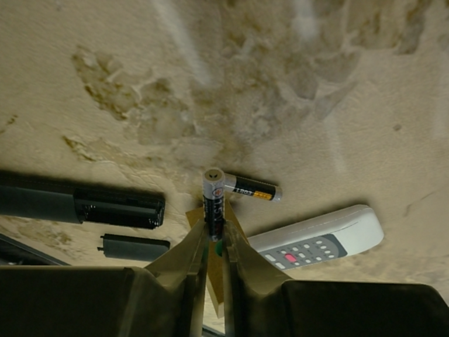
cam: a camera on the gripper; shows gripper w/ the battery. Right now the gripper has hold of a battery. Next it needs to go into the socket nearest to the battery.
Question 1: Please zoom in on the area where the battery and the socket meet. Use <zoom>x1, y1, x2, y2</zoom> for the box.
<zoom>170, 170, 280, 280</zoom>
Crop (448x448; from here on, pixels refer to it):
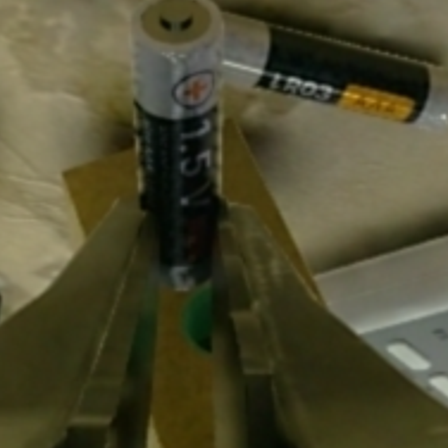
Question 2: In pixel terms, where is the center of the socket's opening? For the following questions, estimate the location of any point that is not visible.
[221, 319]
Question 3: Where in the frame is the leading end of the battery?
[181, 258]
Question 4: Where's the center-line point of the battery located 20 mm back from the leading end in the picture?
[179, 160]
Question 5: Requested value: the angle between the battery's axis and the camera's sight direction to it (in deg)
36
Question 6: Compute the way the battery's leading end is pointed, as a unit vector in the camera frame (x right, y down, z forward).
[-0.01, 0.76, 0.65]
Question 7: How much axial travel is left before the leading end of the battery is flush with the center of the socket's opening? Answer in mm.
23.0 mm
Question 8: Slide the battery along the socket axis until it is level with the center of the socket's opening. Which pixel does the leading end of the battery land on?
[181, 333]
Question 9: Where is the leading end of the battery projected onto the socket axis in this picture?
[226, 243]
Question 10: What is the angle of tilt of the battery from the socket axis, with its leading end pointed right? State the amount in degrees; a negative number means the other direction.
1
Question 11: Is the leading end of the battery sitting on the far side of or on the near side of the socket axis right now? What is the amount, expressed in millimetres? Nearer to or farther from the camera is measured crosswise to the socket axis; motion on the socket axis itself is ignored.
2.4 mm to the near side
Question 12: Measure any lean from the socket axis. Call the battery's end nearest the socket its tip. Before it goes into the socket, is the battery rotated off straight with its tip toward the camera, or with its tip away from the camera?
It's rotated with its tip toward the camera.
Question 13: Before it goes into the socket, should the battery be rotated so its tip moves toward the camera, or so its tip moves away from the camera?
It should be rotated so its tip moves away from the camera.
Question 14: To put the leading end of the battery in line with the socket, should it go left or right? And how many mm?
6.0 mm right
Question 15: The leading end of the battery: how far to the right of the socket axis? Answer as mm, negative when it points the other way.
-6.0
